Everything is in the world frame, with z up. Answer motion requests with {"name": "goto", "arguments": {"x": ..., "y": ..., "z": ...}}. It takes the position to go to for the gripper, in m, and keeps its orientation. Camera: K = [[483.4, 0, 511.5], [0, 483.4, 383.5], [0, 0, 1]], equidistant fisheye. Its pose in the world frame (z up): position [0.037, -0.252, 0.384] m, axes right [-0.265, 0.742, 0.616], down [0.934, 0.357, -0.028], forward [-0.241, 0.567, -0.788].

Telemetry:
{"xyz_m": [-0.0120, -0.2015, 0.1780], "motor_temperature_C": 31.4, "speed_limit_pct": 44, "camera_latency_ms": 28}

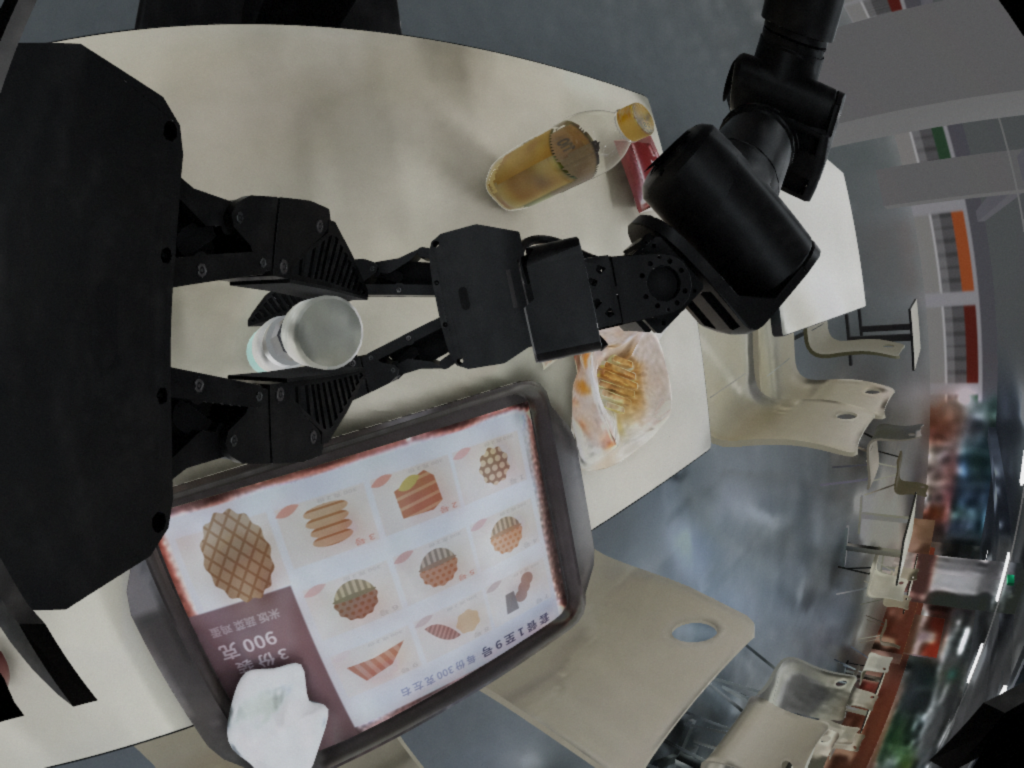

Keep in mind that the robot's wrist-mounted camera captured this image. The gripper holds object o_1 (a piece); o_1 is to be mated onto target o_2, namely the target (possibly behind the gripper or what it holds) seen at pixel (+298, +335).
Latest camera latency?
28 ms
